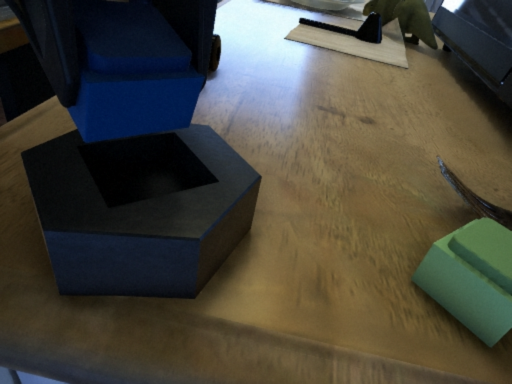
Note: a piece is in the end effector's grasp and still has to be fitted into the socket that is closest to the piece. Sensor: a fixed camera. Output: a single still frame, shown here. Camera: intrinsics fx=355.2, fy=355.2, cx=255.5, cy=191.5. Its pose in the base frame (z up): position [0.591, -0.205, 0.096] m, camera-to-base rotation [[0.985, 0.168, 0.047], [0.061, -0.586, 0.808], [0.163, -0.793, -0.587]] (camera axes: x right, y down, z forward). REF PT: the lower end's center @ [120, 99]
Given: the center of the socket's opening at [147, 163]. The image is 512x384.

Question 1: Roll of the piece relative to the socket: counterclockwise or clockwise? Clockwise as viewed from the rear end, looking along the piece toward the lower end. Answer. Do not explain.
counterclockwise
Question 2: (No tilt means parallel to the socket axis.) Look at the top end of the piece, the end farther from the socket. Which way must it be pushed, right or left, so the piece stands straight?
Left
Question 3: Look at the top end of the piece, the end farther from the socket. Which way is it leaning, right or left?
Right
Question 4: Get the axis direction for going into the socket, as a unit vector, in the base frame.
[0.00, 0.00, -1.00]
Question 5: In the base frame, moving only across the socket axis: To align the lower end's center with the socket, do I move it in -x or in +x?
+x
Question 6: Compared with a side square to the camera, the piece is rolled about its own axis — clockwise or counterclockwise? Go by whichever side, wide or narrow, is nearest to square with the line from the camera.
counterclockwise
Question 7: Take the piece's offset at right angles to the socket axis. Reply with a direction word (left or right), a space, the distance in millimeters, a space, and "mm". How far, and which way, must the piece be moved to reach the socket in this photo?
right 7.5 mm
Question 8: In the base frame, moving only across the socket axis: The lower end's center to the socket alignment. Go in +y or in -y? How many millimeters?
-y, 1.9 mm
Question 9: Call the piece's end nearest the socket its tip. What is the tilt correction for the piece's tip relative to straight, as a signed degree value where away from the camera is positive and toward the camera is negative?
-14°
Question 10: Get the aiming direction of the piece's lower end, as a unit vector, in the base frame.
[-0.22, 0.18, -0.96]
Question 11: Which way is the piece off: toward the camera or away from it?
Away from the camera, 4.7 mm.
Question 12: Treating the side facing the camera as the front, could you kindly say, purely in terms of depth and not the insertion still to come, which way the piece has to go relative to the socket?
Toward the front
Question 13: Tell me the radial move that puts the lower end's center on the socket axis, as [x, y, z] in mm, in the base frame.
[8.7, -1.9, 0.0]
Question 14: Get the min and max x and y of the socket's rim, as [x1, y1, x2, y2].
[76, 132, 219, 208]
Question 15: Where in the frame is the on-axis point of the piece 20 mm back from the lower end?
[126, 40]
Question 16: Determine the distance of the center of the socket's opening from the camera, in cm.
12.8 cm
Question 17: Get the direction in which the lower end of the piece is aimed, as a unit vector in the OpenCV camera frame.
[-0.36, 0.62, 0.70]
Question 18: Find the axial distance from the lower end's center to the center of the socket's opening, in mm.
20.8 mm
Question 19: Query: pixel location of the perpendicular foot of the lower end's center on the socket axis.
[146, 107]
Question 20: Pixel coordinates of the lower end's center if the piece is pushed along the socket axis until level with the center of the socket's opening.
[123, 156]
